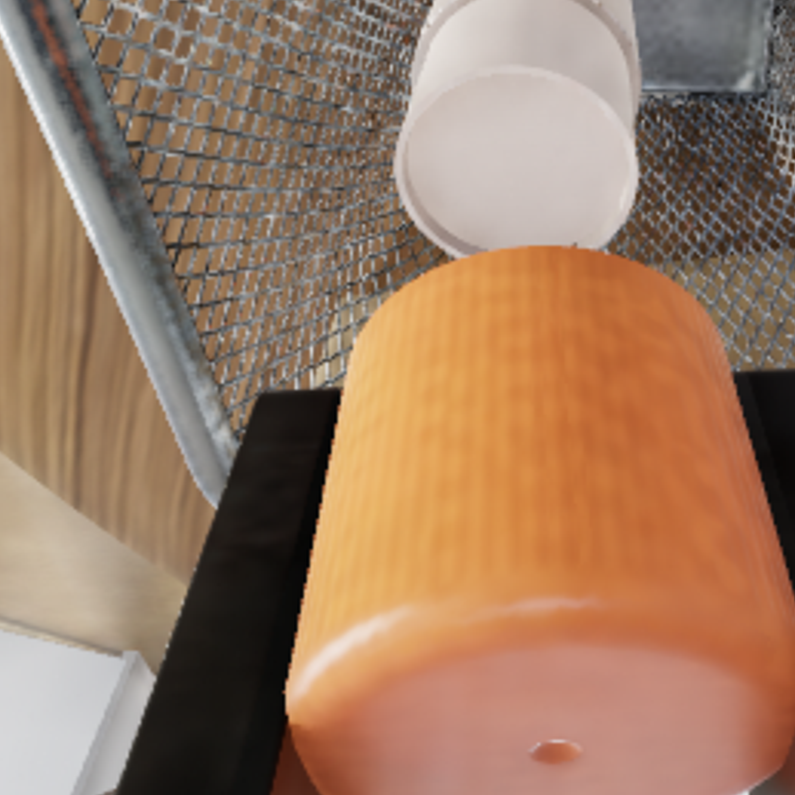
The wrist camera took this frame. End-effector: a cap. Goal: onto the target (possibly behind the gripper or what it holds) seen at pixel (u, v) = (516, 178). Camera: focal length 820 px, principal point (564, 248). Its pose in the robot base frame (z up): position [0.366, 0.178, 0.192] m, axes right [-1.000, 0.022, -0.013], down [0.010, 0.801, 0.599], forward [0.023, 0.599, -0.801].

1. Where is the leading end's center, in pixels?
(539, 392)
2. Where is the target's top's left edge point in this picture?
(393, 168)
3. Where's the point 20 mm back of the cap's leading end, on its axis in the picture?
(551, 666)
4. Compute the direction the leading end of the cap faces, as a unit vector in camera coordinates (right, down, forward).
[-0.06, -0.61, 0.79]
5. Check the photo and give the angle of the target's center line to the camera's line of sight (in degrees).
32.2 degrees
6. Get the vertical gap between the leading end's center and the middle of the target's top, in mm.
26.6 mm
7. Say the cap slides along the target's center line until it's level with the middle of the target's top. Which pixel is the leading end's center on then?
(549, 195)
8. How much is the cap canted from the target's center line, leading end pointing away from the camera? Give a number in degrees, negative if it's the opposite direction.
-0.5
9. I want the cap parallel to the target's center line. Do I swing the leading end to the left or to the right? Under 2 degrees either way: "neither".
Right
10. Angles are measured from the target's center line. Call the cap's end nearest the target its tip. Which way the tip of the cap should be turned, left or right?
It should be turned to the right.
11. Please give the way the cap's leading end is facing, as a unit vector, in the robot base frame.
[0.07, -0.02, -1.00]
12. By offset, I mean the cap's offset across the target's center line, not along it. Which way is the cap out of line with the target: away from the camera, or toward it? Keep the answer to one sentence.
It is out of line away from the camera.
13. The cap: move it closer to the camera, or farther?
Closer
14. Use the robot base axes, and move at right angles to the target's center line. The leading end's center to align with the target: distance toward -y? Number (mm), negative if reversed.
2.0
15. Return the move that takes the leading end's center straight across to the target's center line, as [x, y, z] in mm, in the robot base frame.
[3.2, -2.0, 0.0]
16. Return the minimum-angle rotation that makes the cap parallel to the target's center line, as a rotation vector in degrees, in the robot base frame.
[1, 4, 0]
